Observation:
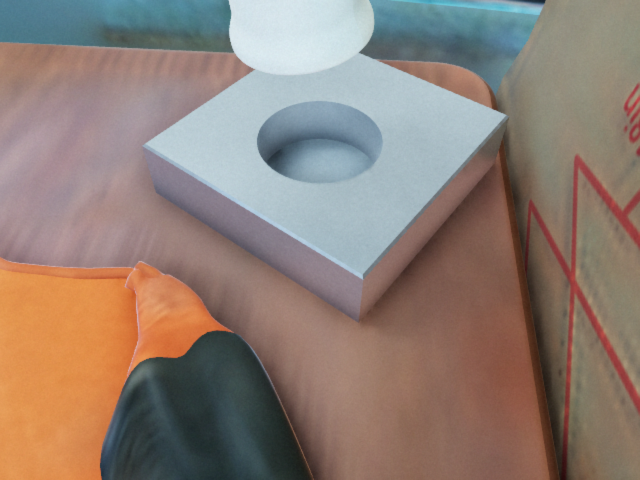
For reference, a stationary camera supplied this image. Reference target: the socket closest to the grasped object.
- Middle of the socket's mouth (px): (319, 139)
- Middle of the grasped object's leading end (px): (302, 33)
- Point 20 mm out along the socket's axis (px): (320, 65)
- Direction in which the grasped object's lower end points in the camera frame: [0.12, 0.62, 0.78]
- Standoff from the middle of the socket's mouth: 27 mm
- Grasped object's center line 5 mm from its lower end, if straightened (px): (302, 10)
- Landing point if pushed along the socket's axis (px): (304, 139)
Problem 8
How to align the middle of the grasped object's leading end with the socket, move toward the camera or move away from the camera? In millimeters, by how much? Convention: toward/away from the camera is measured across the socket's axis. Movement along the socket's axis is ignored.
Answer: 0 mm
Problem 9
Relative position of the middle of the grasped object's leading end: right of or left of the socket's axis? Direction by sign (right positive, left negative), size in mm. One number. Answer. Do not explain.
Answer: -4
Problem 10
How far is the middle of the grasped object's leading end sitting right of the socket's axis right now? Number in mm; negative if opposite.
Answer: -4
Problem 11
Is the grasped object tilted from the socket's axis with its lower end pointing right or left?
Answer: Right
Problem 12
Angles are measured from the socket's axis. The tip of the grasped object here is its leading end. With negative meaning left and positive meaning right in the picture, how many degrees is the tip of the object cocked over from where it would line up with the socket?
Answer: 7.1°
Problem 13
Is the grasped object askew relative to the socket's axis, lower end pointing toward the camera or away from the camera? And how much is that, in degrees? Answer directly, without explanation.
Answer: Away, 1.6°
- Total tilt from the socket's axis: 7.3°
